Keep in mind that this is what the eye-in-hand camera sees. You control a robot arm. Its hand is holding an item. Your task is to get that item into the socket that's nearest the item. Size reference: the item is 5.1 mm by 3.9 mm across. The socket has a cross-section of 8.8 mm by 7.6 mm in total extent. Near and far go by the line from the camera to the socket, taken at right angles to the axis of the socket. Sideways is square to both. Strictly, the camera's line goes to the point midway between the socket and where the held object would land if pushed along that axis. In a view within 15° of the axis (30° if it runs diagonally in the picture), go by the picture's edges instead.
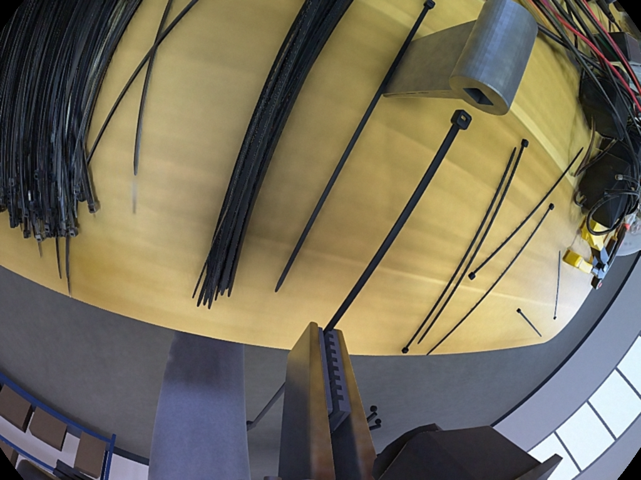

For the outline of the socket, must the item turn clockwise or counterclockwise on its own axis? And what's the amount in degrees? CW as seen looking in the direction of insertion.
Can't tell exactly from this view: somewhere between 15 degrees clockwise and 15 degrees counterclockwise. A closer look or another angle would help.

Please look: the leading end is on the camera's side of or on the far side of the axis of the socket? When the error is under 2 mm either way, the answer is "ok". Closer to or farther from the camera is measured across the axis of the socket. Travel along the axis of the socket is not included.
Far side

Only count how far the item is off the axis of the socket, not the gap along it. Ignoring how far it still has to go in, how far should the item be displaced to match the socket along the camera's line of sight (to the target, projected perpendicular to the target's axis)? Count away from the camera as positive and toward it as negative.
-3.8 mm

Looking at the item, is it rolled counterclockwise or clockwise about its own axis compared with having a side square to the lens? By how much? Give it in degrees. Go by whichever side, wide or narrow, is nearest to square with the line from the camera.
Hard to tell from this view: probably between 35 degrees clockwise and 6 degrees clockwise. A closer look or another angle would help.

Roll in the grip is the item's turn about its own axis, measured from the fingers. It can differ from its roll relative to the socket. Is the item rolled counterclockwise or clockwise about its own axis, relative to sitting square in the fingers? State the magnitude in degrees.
Hard to tell from this view: somewhere between 14 degrees clockwise and 16 degrees counterclockwise. I'd look again from closer, or from another side.

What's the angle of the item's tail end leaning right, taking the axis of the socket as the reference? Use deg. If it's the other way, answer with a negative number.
-2

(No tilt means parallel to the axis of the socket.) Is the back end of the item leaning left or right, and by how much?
Left, 2°

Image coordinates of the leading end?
[464, 112]

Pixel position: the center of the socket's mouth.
[478, 96]

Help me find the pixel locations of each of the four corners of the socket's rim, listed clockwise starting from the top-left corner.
[461, 87], [478, 88], [494, 105], [478, 103]

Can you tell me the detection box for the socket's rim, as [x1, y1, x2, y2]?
[461, 87, 494, 105]

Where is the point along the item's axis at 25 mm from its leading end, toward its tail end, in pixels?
[428, 177]

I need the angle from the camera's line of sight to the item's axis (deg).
70

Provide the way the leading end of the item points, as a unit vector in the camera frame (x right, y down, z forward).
[0.46, -0.82, -0.34]

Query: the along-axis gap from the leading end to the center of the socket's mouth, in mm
6.1

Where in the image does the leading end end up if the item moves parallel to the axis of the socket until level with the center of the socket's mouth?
[471, 98]
